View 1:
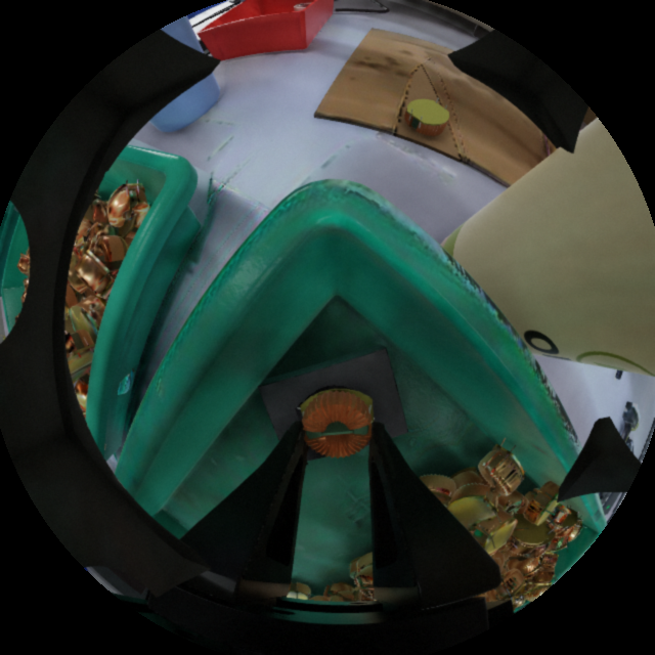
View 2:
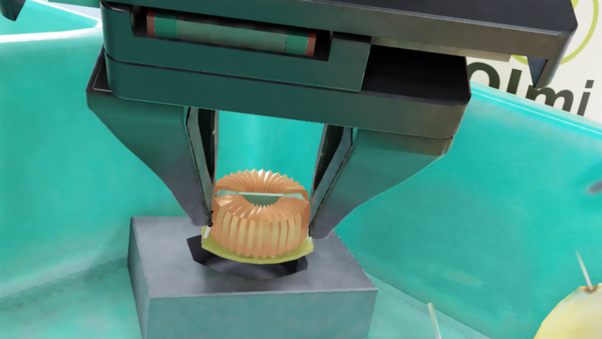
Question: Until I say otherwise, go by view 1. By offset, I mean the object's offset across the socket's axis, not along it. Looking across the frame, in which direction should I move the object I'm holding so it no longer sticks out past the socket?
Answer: To the left.
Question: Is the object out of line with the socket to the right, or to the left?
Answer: right
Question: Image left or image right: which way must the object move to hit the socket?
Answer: Image left
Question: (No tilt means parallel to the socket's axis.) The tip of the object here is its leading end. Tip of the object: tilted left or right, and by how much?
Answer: Right by 2°
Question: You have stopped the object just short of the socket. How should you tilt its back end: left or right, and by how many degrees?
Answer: Right, 2°
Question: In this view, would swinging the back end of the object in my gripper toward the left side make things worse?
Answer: Yes
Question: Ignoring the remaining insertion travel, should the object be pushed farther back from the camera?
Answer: Yes.
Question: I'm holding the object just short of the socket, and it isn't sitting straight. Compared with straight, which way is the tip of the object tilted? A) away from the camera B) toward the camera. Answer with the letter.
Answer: B
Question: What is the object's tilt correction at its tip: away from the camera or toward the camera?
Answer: The tip needs 9° away from the camera.
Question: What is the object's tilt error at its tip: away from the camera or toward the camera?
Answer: The tip is off by 9° toward the camera.
